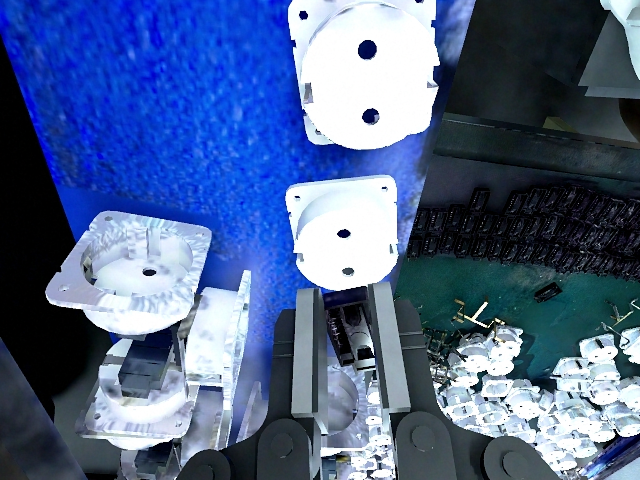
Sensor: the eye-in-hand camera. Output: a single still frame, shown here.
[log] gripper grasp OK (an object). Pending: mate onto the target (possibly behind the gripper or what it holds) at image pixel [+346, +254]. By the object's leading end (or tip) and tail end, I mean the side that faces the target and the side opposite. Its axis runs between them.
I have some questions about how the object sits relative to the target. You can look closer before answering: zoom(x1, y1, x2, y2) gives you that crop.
zoom(250, 170, 520, 440)
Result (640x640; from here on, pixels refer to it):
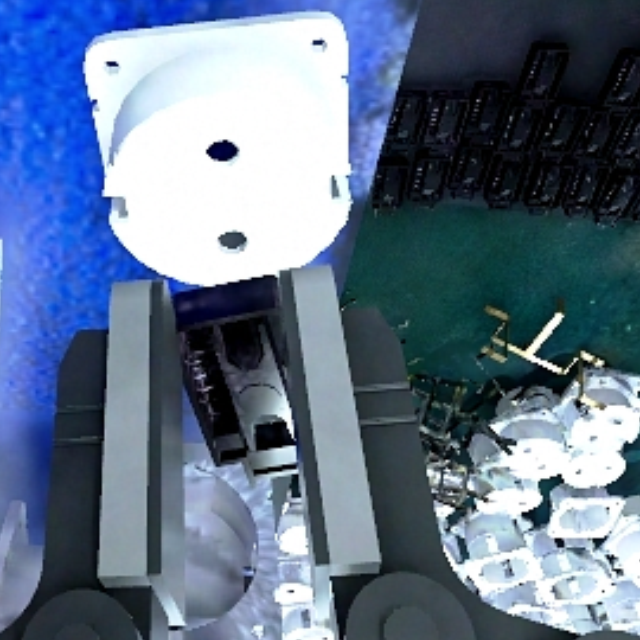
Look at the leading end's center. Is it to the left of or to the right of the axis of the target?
right
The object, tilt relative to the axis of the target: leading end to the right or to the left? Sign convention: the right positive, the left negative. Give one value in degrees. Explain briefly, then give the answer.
Leading end at (250, 366)
10 mm back along its center line: (253, 416)
If it were straight, that would be at (254, 420)
The difference has a component of 1.4 px to the left
At about 7.0 px/mm, that's 1.4 / 7.0 = 0.2 mm
Its tail end leans asin(0.2 / 10) = 1° that way, so its leading end points to the right
Answer: 1
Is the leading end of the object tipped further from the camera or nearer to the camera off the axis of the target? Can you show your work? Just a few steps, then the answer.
If it were straight, the object would be seen about 49° from end-on
It's seen about 44° from end-on
Its tail end leans 49 - 44 = 5° nearer to the camera, so its leading end points further from the camera
Answer: further
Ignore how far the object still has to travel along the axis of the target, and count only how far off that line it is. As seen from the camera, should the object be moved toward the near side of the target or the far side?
near
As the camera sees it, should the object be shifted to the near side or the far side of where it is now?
the near side
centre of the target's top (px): (227, 199)
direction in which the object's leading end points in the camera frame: [0.04, -0.54, 0.84]
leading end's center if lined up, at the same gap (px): (236, 313)
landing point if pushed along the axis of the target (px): (240, 250)
